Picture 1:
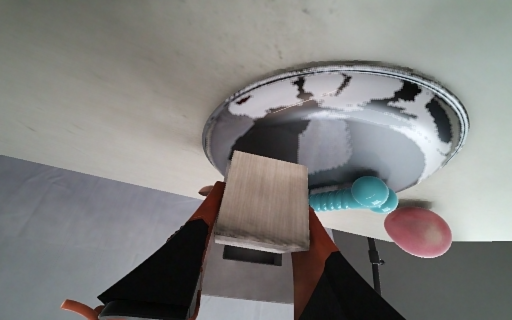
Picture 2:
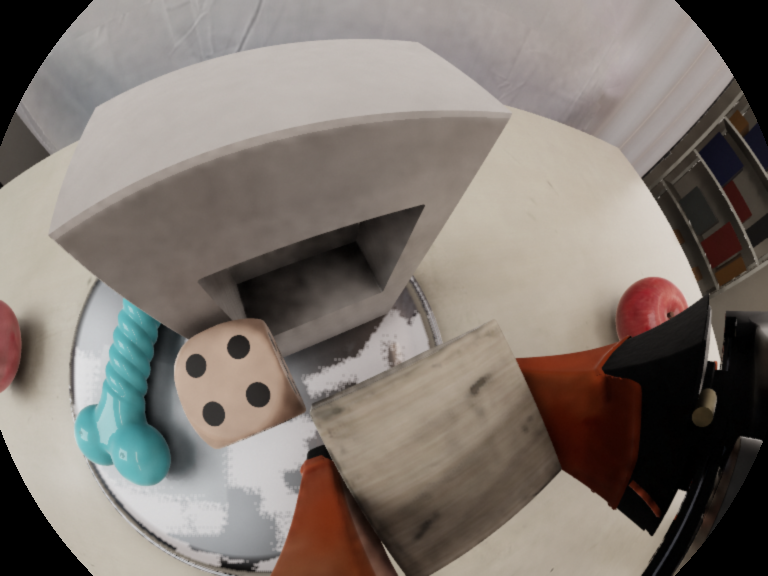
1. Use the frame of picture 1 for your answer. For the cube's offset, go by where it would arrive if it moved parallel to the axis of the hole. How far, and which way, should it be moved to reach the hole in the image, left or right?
8 mm right
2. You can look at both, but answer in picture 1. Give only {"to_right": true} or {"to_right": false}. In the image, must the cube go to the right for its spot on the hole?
{"to_right": true}
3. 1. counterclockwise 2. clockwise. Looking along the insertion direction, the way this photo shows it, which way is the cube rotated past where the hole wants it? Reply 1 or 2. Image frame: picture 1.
2
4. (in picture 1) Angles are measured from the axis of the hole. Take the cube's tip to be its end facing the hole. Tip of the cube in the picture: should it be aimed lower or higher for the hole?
higher
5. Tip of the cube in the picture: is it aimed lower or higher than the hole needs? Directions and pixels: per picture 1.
lower
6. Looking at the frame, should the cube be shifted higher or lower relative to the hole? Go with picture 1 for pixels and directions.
Lower
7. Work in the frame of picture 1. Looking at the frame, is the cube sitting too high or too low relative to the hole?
Too high
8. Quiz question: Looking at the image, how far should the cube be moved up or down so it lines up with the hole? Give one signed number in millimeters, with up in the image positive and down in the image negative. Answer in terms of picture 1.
-9 mm
